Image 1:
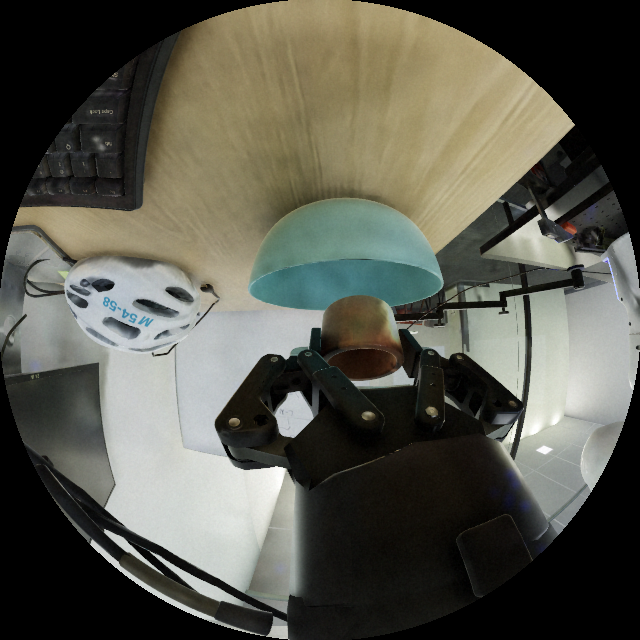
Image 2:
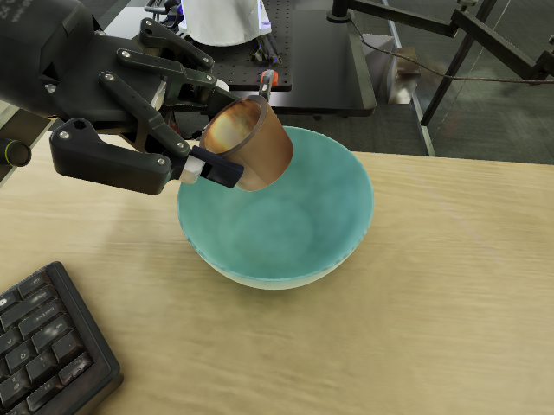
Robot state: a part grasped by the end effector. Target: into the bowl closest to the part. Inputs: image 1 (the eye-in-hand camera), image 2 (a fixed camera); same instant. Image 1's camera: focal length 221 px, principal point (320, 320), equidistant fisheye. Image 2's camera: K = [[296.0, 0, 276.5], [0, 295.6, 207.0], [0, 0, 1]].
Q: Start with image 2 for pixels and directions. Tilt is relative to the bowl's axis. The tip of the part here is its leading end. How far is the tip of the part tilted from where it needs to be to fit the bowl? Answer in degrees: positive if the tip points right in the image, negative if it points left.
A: +30.3°

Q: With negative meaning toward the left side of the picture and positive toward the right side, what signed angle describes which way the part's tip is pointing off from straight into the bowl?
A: +30.3°

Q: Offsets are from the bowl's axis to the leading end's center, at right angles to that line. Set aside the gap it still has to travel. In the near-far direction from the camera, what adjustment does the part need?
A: Move it nearer the camera.

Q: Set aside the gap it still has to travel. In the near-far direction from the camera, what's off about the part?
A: It's too far from the camera.

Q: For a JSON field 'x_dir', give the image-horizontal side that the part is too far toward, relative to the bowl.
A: left

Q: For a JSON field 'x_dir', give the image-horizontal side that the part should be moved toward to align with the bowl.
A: right

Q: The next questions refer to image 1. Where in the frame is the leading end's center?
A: (358, 317)

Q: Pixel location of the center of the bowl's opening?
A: (346, 294)

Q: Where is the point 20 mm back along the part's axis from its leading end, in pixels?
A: (359, 338)

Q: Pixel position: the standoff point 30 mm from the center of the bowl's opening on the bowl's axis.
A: (347, 328)

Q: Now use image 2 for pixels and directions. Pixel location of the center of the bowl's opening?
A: (276, 188)

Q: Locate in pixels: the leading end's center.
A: (263, 163)

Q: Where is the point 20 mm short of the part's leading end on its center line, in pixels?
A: (249, 147)

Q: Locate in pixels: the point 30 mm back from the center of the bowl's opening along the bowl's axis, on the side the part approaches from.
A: (276, 164)

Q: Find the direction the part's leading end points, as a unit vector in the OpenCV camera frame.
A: [0.50, 0.51, 0.70]

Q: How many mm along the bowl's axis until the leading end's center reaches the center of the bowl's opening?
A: 22.1 mm

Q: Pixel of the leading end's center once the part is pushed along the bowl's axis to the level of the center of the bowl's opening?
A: (264, 180)

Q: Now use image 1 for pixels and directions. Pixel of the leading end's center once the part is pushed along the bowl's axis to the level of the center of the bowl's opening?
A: (356, 291)
